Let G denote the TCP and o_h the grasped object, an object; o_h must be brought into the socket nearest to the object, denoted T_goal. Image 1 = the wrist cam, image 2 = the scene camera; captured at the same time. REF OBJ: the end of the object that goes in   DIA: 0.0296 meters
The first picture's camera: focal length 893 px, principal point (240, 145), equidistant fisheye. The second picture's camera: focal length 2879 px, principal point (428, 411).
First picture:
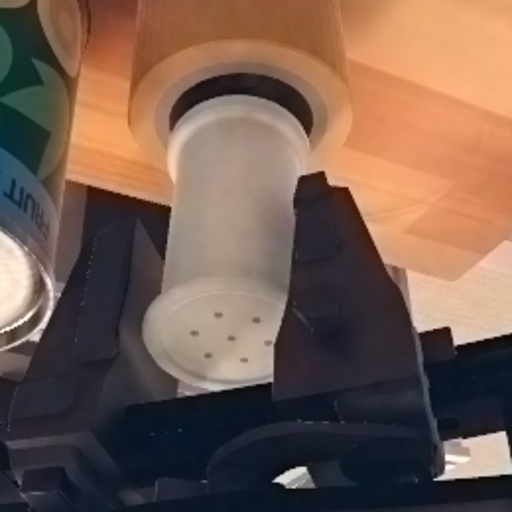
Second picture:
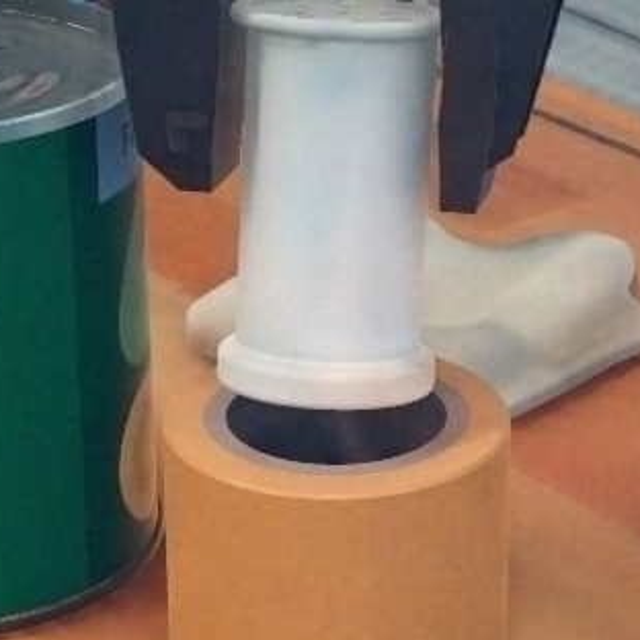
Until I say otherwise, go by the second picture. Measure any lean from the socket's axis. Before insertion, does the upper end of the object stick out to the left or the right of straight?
right

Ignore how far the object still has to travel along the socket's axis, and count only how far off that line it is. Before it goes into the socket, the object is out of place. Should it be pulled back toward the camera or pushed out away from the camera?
Pushed out

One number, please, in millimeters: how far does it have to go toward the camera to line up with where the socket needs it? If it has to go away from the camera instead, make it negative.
-1.8 mm

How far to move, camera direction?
1.8 mm away from the camera.

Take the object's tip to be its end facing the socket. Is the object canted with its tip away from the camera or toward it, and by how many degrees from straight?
Tip toward the camera, 11°

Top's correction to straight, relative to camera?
11° toward the camera.

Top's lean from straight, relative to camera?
11° away from the camera.

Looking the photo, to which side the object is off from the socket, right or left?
Left

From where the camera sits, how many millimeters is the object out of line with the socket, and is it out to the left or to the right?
1.5 mm, to the left
